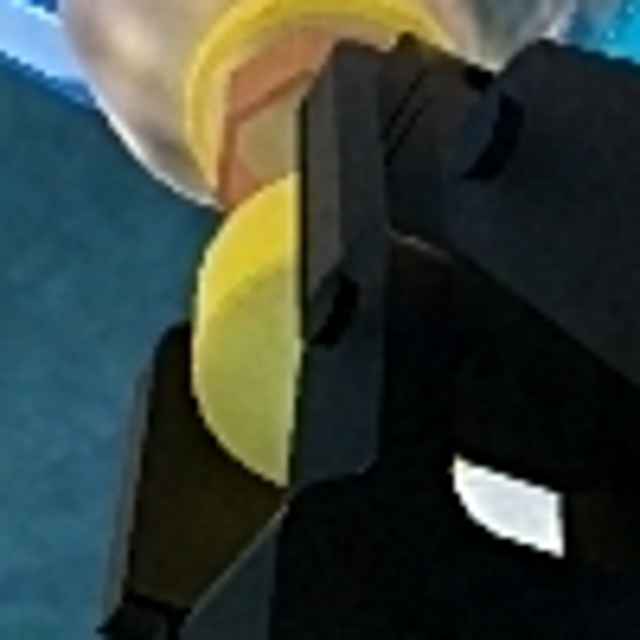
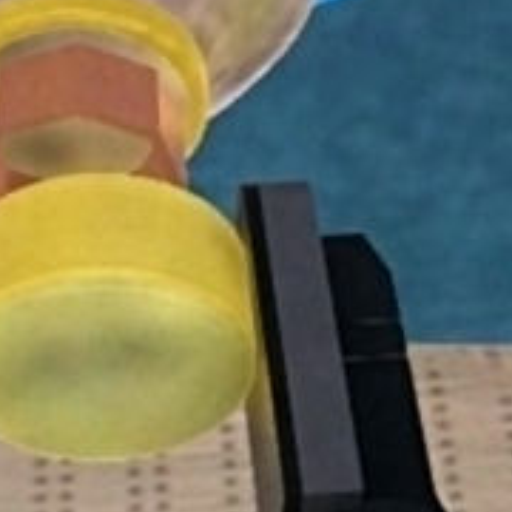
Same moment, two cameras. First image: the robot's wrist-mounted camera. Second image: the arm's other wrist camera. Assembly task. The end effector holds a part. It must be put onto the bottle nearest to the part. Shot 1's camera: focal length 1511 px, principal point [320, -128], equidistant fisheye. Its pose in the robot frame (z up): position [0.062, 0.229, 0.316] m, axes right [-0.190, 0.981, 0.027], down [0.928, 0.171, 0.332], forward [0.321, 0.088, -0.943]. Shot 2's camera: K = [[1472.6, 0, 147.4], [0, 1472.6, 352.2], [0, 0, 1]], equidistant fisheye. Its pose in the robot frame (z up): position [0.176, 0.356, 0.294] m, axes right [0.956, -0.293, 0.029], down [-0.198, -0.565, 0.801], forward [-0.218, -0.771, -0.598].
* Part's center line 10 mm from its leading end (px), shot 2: [100, 350]
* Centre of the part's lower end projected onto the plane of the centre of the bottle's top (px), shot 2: [98, 163]
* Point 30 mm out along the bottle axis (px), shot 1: [343, 358]
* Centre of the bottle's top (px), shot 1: [331, 174]
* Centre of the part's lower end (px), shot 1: [357, 290]
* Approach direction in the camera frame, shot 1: [-0.03, -0.33, 0.94]

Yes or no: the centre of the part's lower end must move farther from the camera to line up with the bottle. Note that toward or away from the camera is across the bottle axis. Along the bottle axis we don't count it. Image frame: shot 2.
Yes

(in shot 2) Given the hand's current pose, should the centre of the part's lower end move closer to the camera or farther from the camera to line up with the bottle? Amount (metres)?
0.0036 m farther
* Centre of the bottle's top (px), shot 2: [74, 187]
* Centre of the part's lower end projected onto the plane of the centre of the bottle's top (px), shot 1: [350, 207]

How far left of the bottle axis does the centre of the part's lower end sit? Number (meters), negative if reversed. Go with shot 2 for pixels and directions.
-0.0025

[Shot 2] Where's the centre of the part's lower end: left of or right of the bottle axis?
Right
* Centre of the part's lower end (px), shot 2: [99, 269]
